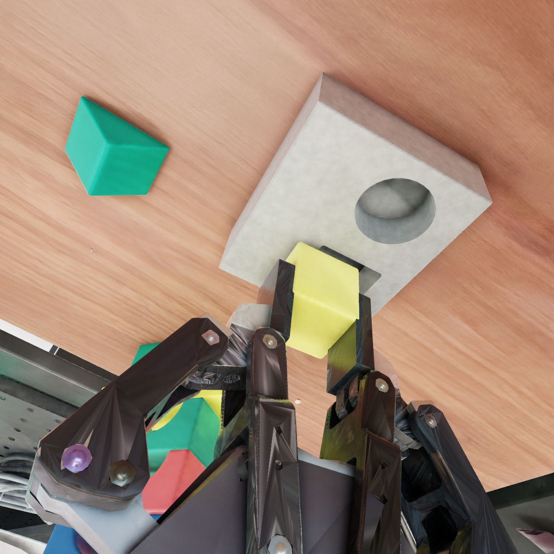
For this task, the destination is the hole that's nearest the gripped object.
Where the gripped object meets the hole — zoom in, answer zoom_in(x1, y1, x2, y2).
zoom_in(200, 170, 470, 440)
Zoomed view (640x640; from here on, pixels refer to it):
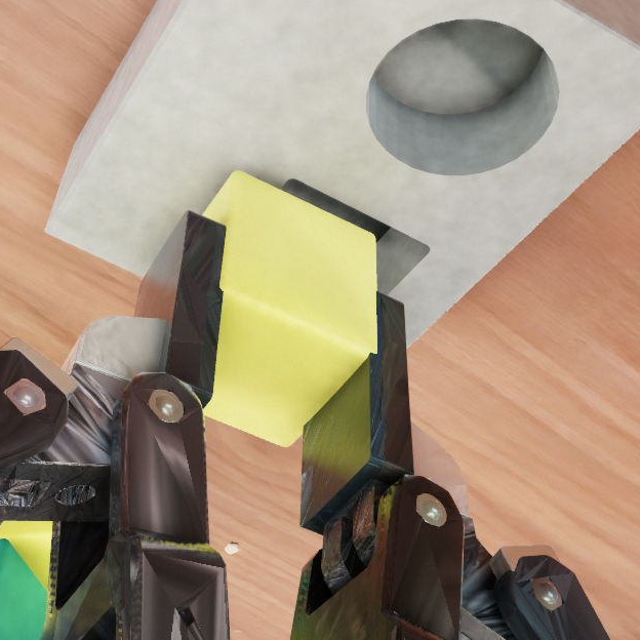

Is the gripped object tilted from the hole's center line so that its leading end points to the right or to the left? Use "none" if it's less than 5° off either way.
none

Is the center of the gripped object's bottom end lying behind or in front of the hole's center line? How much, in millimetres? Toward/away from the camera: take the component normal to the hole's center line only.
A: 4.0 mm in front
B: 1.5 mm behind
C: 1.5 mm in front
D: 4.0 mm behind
A

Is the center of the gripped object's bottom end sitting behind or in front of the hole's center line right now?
In front

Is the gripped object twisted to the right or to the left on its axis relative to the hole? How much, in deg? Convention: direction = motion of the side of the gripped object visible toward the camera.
Left, 1°

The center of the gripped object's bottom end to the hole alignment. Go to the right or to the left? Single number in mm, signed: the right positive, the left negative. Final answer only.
9.3

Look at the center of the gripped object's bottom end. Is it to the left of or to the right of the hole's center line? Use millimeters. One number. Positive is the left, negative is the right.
9.3

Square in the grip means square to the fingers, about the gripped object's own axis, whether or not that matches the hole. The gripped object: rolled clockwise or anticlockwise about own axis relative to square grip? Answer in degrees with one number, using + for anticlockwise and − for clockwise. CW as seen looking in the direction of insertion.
-1

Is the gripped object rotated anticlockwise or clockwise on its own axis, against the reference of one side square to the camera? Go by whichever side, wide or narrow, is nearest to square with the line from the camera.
Clockwise
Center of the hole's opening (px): [316, 265]
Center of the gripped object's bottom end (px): [266, 251]
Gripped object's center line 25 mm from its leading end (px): [257, 354]
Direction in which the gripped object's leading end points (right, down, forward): [0.12, -0.68, 0.73]
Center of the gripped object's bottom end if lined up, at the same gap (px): [316, 272]
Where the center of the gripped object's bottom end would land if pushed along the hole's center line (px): [267, 244]
